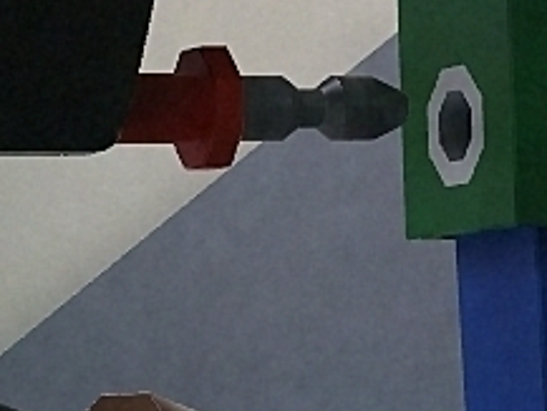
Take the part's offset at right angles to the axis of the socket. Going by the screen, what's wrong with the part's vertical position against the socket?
It's high
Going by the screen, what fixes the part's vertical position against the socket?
Bring it lower
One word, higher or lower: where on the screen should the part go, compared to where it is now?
lower
